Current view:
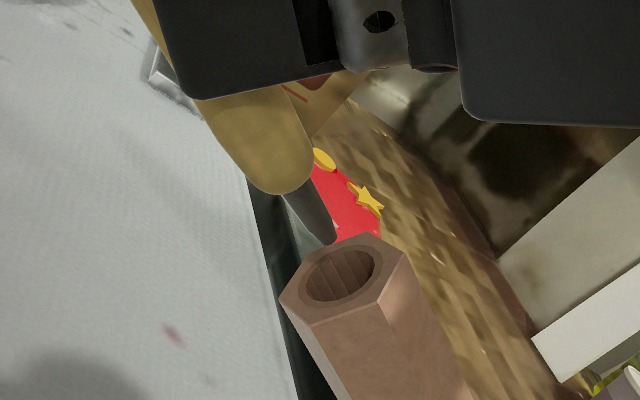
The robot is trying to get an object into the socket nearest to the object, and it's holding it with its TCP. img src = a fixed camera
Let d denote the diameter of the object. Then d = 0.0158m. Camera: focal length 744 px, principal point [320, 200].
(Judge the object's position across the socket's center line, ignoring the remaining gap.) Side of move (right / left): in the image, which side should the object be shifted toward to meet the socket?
Left
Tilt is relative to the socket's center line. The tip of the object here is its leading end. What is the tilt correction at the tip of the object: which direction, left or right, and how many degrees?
Left, 4°
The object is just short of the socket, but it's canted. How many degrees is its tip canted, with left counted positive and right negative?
-4°
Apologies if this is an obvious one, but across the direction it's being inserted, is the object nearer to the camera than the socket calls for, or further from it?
nearer
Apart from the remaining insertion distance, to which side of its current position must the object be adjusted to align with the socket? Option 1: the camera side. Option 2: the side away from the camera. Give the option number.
2
